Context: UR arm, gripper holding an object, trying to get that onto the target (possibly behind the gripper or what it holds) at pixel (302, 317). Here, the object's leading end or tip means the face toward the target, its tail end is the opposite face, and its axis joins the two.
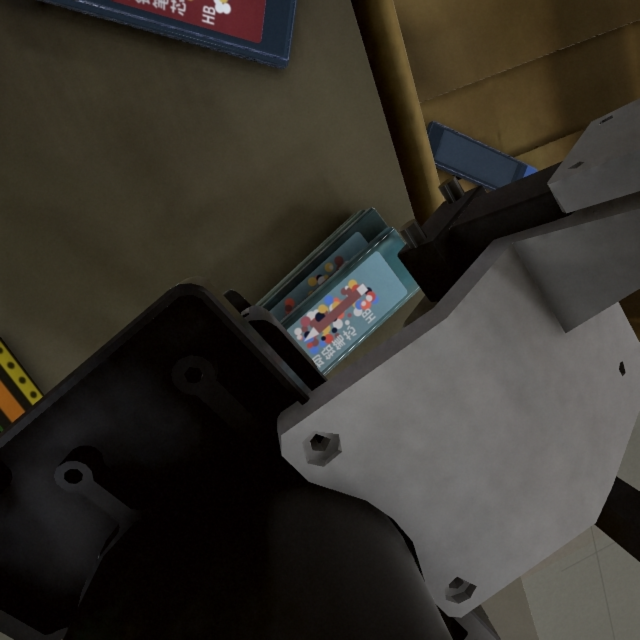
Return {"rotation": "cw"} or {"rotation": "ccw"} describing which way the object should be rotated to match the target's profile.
{"rotation": "ccw"}
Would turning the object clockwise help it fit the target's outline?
No.
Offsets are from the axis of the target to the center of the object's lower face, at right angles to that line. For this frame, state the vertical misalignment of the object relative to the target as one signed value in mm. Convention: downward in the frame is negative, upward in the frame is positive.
-7.6 mm
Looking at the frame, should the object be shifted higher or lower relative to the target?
Higher
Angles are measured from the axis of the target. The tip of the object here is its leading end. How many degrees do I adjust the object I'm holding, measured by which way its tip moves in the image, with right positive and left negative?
3.3°
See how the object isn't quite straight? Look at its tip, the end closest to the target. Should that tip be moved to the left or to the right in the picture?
Right
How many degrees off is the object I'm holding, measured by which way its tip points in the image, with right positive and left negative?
-3.3°
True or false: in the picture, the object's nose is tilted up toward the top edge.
False
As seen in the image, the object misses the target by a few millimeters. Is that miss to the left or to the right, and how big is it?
To the right, 3.7 mm
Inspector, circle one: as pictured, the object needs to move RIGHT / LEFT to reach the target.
Left
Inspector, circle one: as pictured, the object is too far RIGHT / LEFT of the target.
Right
